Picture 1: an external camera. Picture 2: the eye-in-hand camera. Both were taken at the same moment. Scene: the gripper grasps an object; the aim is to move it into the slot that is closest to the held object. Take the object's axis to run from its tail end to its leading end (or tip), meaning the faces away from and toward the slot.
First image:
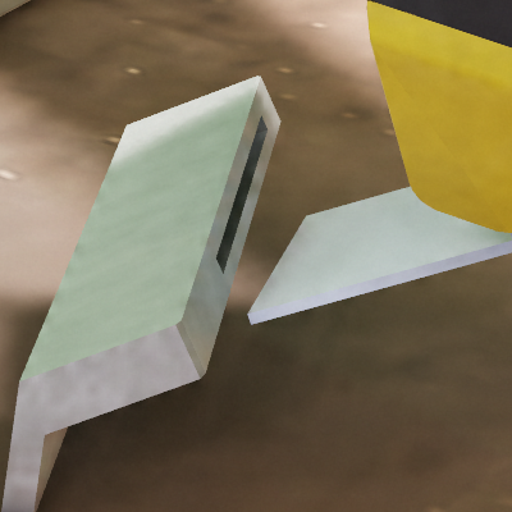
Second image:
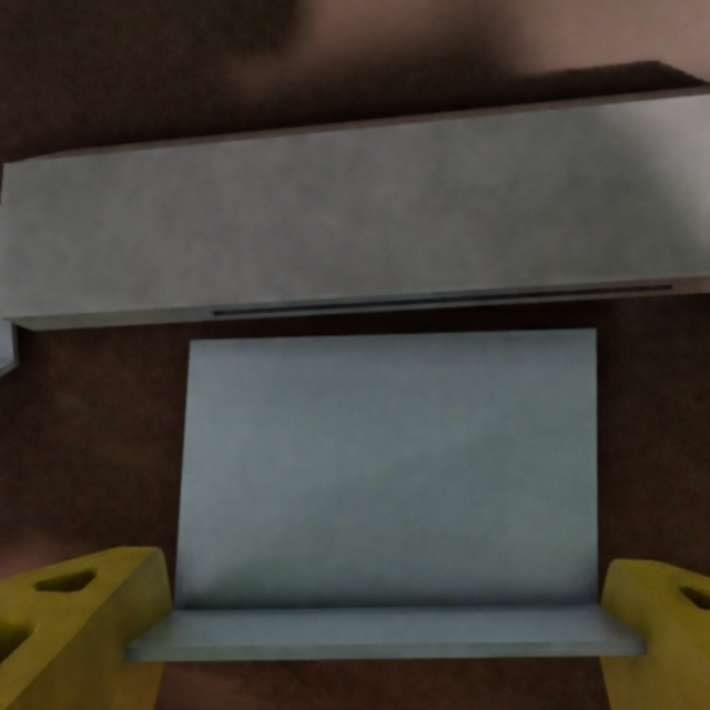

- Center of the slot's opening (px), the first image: [243, 190]
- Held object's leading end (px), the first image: [280, 267]
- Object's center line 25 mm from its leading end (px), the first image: [453, 216]
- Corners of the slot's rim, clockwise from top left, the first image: [261, 115], [267, 129], [223, 274], [216, 258]
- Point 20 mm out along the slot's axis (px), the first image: [377, 140]
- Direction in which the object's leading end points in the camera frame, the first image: [-0.94, 0.28, 0.19]
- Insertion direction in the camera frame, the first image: [-0.92, 0.35, 0.21]
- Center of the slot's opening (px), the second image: [430, 301]
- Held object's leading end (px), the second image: [390, 335]
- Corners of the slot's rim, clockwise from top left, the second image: [207, 311], [677, 284], [672, 289], [213, 315]
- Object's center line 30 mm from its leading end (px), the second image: [397, 557]
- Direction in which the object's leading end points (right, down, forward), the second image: [-0.02, -0.99, 0.13]
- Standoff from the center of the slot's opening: 1.8 mm
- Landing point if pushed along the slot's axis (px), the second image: [390, 322]
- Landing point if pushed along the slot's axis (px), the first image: [267, 272]
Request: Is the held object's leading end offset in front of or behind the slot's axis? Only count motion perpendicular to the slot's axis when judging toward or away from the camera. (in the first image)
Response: In front
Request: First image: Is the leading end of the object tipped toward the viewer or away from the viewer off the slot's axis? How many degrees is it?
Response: Toward, 1.1°
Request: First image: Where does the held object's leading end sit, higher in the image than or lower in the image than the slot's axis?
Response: Lower
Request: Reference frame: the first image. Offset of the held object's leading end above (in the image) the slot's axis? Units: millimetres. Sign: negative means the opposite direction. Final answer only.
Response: -11.6
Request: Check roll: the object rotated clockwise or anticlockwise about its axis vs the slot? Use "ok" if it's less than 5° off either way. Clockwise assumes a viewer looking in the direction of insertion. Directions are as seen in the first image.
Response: Clockwise
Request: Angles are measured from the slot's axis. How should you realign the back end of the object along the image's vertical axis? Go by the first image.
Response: Tilt it up
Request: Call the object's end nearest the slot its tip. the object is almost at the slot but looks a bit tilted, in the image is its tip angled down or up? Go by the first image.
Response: its tip is angled up.
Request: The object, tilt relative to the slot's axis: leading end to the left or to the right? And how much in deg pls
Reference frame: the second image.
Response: Left, 0.3°
